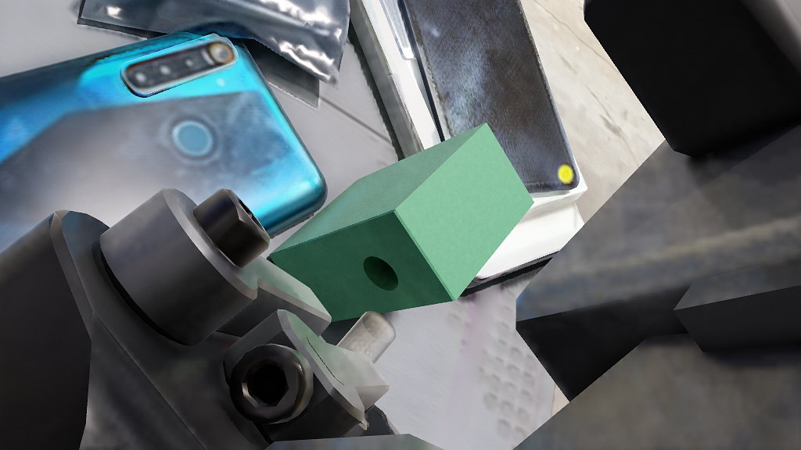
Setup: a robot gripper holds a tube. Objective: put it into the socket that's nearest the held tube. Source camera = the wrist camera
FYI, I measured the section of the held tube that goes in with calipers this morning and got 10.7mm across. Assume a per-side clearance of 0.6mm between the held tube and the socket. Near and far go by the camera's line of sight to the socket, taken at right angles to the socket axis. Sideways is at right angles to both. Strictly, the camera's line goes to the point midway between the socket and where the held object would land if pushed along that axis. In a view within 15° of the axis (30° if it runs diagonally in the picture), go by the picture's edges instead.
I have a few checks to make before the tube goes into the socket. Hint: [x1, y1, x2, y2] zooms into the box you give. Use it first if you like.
[310, 240, 480, 410]
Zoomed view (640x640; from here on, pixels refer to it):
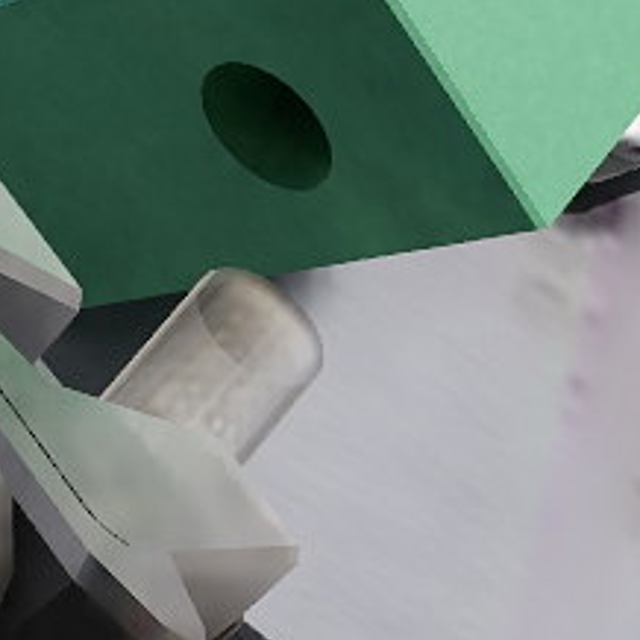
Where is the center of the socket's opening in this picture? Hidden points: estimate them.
(265, 127)
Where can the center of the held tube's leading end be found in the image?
(259, 327)
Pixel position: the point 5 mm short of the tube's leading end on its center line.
(221, 373)
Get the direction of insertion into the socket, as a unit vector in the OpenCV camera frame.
[0.55, -0.55, 0.62]
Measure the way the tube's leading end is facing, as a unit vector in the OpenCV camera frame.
[0.51, -0.53, 0.67]
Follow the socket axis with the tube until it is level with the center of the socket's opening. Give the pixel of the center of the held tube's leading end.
(362, 211)
